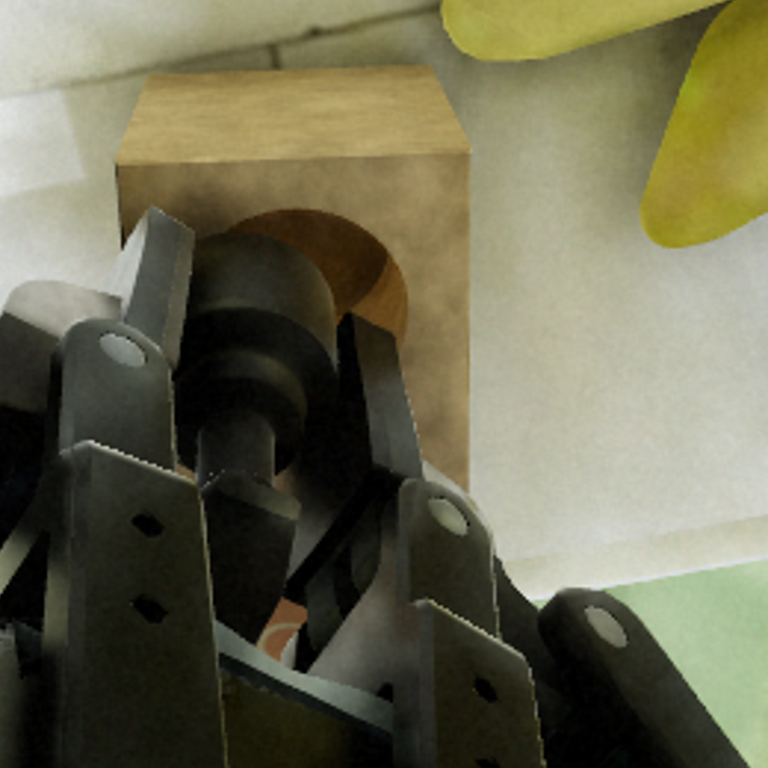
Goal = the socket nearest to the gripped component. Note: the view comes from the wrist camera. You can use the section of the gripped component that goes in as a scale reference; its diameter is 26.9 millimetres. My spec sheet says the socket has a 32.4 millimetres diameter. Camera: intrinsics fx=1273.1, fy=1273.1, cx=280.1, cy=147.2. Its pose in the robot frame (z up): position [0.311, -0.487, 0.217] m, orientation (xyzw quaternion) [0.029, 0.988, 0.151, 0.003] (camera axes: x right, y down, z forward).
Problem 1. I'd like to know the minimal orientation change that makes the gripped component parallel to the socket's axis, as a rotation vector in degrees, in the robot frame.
[3, 0, 0]
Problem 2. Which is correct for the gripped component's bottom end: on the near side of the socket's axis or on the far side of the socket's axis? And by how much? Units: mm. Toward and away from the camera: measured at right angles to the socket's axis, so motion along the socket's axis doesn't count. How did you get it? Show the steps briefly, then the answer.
Leading end at [239, 315], socket at [295, 313]
Gap along the axis ≈ 2.3 mm
Pushed straight in, it lands at [240, 309]
Its miss has a component of 3.7 px to the near side
Scale that way ≈ 6.39 px/mm
Offset = 3.7 / 6.39 = 0.6 mm
Answer: near side, 0.6 mm
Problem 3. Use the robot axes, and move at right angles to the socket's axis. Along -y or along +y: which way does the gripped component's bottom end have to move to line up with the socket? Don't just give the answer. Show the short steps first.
Move right ≈ 8.0 mm, along [-1.00, 0.08, 0.00]
Move to the far side ≈ 0.6 mm, along [0.08, 1.00, 0.00]
y: 8.0 × 0.08 + 0.6 × 1.0 = 1.2 mm
Answer: +y
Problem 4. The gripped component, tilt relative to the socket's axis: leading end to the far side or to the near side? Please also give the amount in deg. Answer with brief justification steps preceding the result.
Leading end at [239, 315]
50 mm back along its center line: [225, 542]
If it were straight, that would be at [226, 519]
The difference has a component of 23.1 px to the far side
At about 8.28 px/mm, that's 23.1 / 8.28 = 2.8 mm
Its back end leans asin(2.8 / 50) = 3° that way, so its leading end points to the near side
Answer: near side, 3°
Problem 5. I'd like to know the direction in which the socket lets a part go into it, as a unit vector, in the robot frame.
[0.00, 0.00, -1.00]
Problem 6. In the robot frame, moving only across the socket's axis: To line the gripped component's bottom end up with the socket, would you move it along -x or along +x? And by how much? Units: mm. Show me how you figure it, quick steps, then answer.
Move right ≈ 8.0 mm, along [-1.00, 0.08, 0.00]
Move to the far side ≈ 0.6 mm, along [0.08, 1.00, 0.00]
x: 8.0 × -1.0 + 0.6 × 0.08 = -8.0 mm
Answer: -x, 8.0 mm
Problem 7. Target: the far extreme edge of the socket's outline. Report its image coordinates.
[293, 414]
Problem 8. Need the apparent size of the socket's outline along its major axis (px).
226 px
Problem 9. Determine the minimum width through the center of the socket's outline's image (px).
203 px
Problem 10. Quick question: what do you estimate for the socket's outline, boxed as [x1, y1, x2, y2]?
[183, 209, 408, 412]
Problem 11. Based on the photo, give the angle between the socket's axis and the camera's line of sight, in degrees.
25°
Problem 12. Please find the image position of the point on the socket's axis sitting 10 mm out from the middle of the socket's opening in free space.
[296, 344]
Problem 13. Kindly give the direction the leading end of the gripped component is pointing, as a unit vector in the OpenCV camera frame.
[0.00, -0.35, 0.94]
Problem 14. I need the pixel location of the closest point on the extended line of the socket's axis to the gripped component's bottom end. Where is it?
[296, 320]
